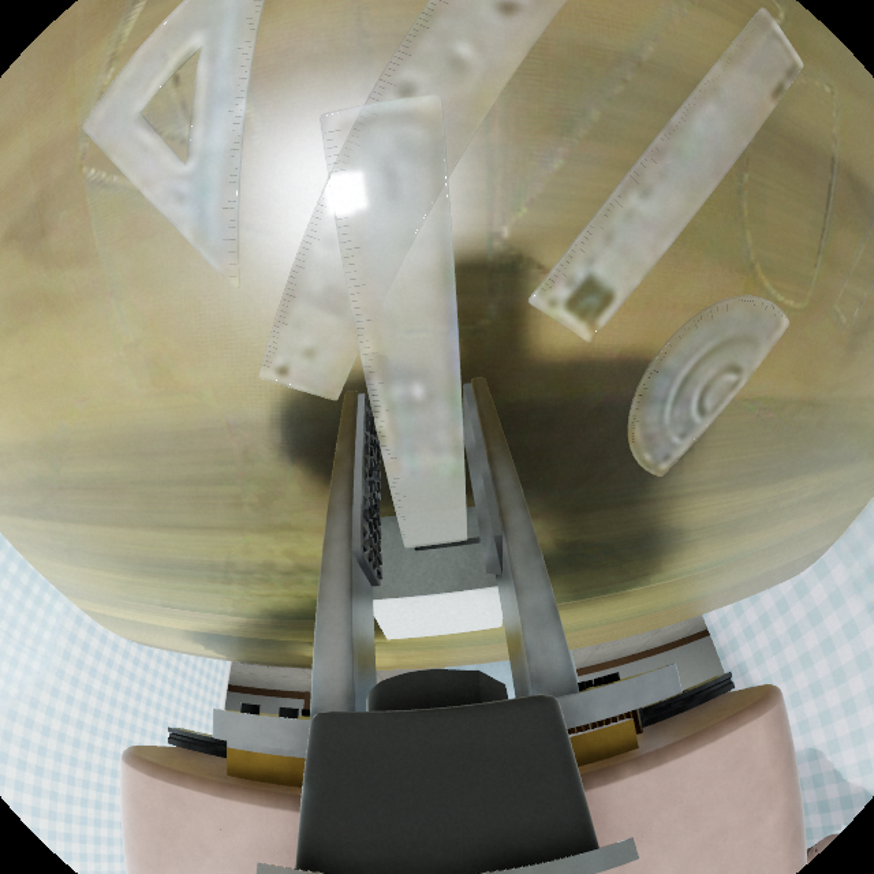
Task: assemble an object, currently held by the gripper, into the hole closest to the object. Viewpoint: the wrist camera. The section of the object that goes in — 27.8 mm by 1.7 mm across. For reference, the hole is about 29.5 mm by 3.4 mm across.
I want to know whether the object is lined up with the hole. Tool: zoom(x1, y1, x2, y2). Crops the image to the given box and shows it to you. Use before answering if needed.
zoom(340, 340, 580, 580)
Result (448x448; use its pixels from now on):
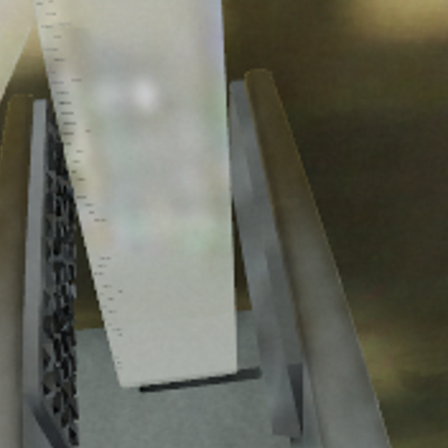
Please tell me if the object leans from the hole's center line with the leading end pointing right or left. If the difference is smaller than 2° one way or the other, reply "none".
none
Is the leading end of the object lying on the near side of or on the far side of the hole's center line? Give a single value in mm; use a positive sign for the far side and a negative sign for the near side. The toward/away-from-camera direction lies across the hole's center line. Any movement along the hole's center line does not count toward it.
0.0
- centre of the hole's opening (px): [200, 380]
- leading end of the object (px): [178, 380]
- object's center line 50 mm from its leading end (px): [157, 230]
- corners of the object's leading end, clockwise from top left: [122, 383], [233, 370], [234, 376], [122, 388]
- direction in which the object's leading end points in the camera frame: [0.08, 0.76, 0.65]
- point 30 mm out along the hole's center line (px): [190, 300]
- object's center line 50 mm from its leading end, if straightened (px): [154, 230]
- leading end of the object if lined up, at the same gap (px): [199, 377]
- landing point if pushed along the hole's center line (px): [178, 383]
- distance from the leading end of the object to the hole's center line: 5.1 mm
